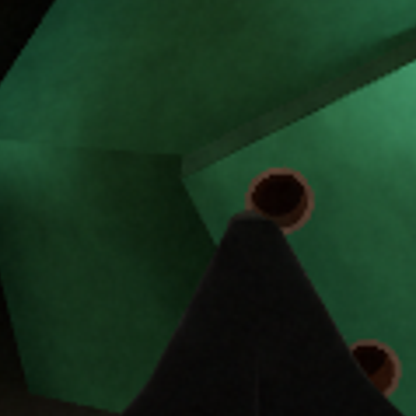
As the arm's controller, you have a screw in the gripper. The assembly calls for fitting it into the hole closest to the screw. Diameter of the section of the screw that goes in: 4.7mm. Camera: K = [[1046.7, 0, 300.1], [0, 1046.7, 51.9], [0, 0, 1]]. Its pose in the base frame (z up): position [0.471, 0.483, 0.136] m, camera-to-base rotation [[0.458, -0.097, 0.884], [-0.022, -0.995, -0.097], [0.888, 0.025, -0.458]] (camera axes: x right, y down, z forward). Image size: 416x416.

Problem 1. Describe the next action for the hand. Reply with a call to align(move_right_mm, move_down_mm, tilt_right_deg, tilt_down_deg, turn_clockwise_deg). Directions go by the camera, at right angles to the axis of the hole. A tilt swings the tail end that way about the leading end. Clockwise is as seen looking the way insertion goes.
align(3.8, -2.1, 1, -18, 0)
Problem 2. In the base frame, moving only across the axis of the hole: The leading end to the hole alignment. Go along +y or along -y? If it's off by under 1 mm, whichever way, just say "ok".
+y
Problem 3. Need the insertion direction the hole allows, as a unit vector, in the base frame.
[0.85, 0.00, -0.52]
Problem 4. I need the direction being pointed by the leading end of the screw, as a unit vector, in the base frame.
[0.82, 0.31, -0.48]
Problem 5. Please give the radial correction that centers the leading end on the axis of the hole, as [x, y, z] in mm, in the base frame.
[2.0, 2.0, 3.2]
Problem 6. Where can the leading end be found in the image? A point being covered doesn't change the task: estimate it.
[247, 225]
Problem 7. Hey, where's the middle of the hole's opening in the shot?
[279, 201]
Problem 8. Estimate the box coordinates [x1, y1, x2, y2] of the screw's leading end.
[226, 207, 268, 243]
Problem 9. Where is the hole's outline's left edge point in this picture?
[251, 201]
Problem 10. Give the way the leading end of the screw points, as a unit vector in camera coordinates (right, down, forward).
[-0.05, -0.40, 0.91]
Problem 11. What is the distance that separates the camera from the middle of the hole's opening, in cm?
12.2 cm
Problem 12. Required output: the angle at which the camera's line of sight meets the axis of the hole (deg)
14
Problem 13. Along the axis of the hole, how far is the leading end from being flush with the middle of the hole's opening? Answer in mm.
Hard to tell when looking along the axis: roughly 0 to 6 mm. A side view would settle it.
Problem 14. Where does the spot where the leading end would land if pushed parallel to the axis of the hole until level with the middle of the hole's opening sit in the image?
[247, 219]
